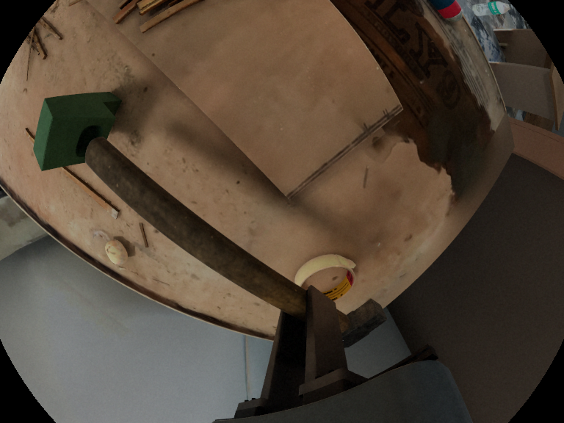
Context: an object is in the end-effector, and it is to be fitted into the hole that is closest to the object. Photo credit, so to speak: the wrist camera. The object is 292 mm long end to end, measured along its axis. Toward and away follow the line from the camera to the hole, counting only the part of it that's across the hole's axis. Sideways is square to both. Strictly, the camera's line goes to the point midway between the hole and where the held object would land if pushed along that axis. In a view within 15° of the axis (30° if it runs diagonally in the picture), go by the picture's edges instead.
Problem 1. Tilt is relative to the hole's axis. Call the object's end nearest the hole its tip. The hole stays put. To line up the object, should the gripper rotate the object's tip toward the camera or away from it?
Rotate the tip 7° away from the camera.
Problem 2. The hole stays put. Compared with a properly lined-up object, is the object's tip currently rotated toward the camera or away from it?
The tip is rotated 7° toward the camera.
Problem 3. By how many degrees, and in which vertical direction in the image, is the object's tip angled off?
8° down
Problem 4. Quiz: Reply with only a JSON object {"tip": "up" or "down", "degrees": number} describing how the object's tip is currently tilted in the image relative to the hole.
{"tip": "down", "degrees": 8}
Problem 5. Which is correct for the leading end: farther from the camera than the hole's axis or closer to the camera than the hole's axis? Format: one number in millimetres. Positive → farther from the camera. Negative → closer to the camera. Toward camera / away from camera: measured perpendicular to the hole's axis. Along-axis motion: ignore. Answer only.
-3.6
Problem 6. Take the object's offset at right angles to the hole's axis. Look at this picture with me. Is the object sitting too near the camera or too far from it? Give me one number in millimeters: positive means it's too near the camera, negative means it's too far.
+3.6 mm
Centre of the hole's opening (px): (89, 141)
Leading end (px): (92, 148)
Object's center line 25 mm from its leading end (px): (110, 165)
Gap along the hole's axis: 12.2 mm
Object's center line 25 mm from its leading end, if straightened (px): (106, 167)
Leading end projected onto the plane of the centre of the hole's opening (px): (86, 139)
